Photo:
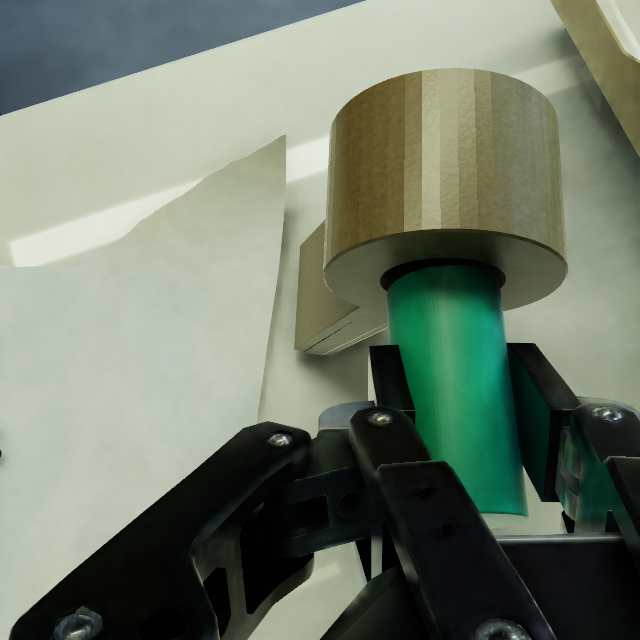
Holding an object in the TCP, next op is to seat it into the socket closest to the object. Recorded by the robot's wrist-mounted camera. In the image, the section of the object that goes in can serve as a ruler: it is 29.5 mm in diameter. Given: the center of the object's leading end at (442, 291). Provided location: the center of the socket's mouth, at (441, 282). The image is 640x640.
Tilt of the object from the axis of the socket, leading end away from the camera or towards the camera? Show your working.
Leading end at (442, 291)
30 mm back along its center line: (453, 401)
If it were straight, that would be at (443, 404)
The difference has a component of 2.4 px towards the camera
At about 0.78 px/mm, that's 2.4 / 0.78 = 3.1 mm
Its back end leans asin(3.1 / 30) = 6° that way, so its leading end points away from the camera
=> Away

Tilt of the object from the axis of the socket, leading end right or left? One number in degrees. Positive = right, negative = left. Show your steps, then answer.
Leading end at (442, 291)
30 mm back along its center line: (453, 401)
If it were straight, that would be at (443, 404)
The difference has a component of 9.8 px right
At about 4.14 px/mm, that's 9.8 / 4.14 = 2.4 mm
Its back end leans asin(2.4 / 30) = 5° that way, so its leading end points left
=> -5

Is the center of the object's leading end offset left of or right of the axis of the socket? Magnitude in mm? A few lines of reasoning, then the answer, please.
Leading end at (442, 291), socket at (441, 282)
Gap along the axis ≈ 2.6 mm
Pushed straight in, it lands at (442, 281)
Its miss has a component of 0.2 px right
Scale that way ≈ 3.87 px/mm
Offset = 0.2 / 3.87 = 0.1 mm
=> Right, 0.1 mm

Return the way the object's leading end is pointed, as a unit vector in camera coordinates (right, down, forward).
[-0.02, -0.91, 0.41]

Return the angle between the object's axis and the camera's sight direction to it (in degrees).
64°
